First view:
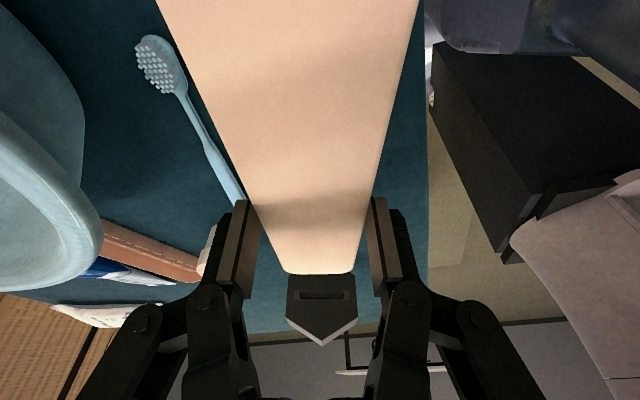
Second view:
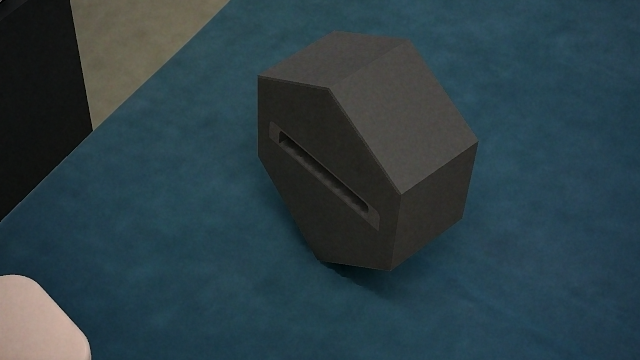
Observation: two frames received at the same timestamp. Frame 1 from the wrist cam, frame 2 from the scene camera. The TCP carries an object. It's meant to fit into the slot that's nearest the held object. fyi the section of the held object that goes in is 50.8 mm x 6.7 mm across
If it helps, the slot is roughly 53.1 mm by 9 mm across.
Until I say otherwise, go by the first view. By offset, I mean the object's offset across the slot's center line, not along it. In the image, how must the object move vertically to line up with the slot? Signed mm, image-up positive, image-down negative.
+16.7 mm

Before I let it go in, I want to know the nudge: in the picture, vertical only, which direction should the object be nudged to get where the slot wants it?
Up

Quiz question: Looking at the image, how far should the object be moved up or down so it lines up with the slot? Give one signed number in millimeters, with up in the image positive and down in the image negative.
+16.7 mm

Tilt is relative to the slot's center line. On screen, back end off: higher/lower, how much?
Lower, 4°

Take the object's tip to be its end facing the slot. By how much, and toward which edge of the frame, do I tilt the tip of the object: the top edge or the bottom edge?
4° toward the bottom edge
